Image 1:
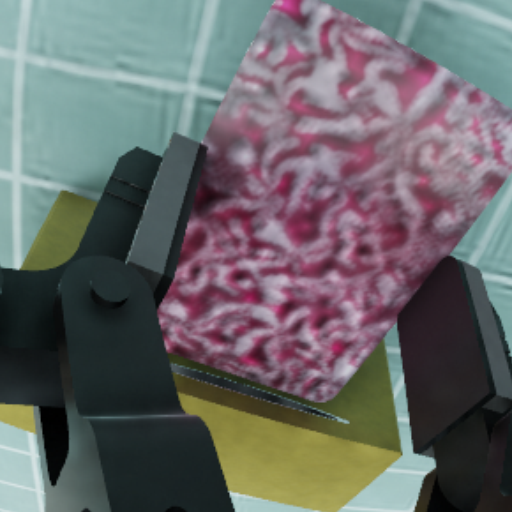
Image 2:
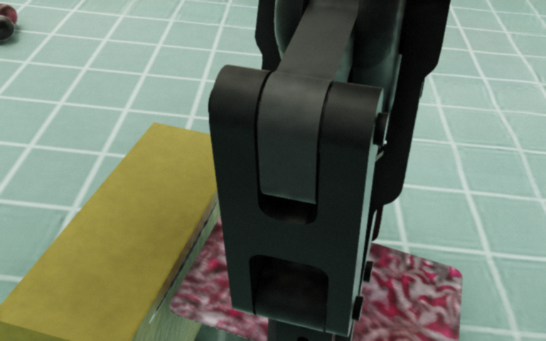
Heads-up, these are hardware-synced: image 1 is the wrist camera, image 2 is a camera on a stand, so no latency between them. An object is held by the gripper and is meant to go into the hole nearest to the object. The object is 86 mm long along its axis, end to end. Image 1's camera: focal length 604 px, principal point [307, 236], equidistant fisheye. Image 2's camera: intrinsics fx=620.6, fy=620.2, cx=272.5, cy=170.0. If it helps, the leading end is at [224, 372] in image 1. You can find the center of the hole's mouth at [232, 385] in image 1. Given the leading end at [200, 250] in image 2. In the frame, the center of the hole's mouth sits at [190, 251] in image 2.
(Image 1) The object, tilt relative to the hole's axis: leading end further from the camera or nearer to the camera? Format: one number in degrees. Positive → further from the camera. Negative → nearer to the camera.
-4
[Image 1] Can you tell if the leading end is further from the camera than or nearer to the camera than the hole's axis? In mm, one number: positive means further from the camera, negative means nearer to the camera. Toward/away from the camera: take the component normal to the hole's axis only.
0.4
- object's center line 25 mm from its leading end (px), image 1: [270, 301]
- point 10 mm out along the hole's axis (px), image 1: [248, 361]
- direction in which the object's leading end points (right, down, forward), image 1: [-0.47, 0.75, 0.47]
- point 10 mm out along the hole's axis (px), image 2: [219, 258]
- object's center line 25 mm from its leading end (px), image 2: [272, 272]
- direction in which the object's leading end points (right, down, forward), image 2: [-0.95, -0.28, 0.15]
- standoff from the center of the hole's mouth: 2.2 mm
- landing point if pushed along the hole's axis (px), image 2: [193, 248]
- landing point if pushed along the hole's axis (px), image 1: [221, 377]
